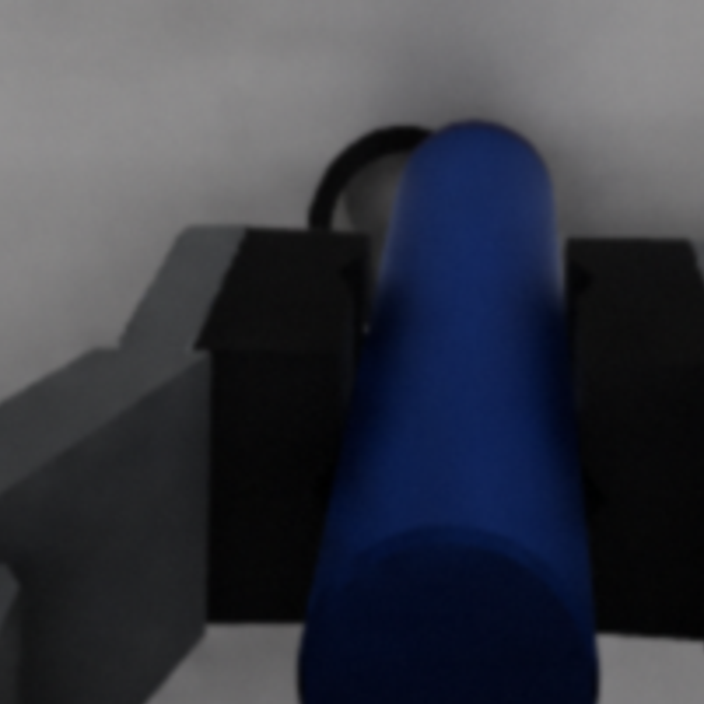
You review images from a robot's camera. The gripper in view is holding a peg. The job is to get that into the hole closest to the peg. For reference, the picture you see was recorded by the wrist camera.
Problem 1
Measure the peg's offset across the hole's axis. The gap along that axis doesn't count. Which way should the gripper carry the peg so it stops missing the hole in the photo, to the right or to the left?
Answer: It should carry it to the left.
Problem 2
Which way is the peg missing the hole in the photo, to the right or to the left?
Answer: It's missing it to the right.
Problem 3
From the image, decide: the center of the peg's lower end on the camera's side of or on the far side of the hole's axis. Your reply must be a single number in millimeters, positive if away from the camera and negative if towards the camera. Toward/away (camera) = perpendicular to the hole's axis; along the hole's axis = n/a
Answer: -5.3
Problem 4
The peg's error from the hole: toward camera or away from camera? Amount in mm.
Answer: Toward camera, 5.3 mm.
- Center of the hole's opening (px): [413, 232]
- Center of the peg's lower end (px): [475, 196]
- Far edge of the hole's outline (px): [404, 314]
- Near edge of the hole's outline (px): [423, 150]
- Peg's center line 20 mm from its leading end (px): [469, 319]
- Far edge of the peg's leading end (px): [466, 274]
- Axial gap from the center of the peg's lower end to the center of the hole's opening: 1.5 mm
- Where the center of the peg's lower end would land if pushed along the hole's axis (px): [475, 188]
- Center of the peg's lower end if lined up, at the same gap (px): [412, 240]
